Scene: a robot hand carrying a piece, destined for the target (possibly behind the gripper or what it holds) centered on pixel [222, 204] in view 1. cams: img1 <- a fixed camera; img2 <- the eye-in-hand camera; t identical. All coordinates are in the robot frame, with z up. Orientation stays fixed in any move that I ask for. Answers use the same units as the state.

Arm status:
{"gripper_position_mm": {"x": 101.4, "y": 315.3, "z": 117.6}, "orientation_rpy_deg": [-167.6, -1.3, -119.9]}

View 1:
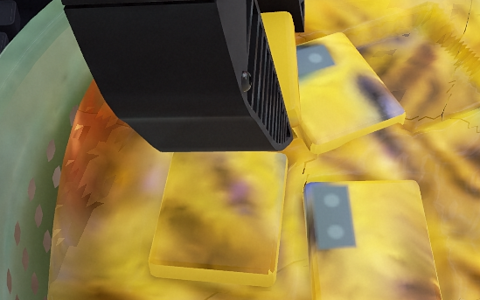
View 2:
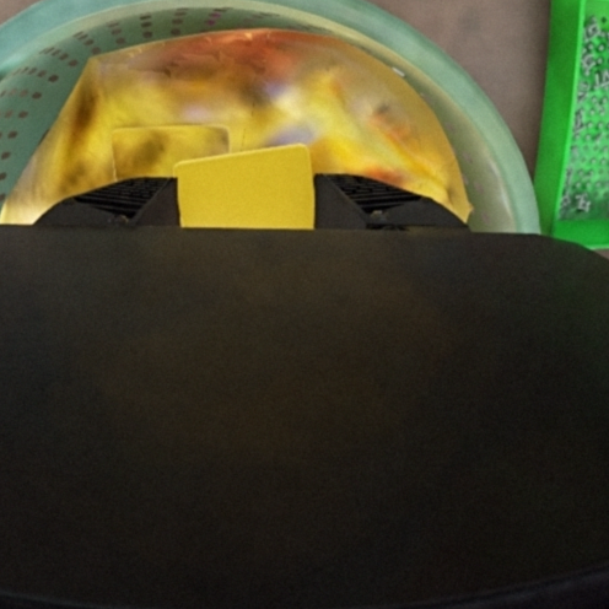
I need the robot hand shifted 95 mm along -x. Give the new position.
{"x": 6.4, "y": 315.3, "z": 117.6}
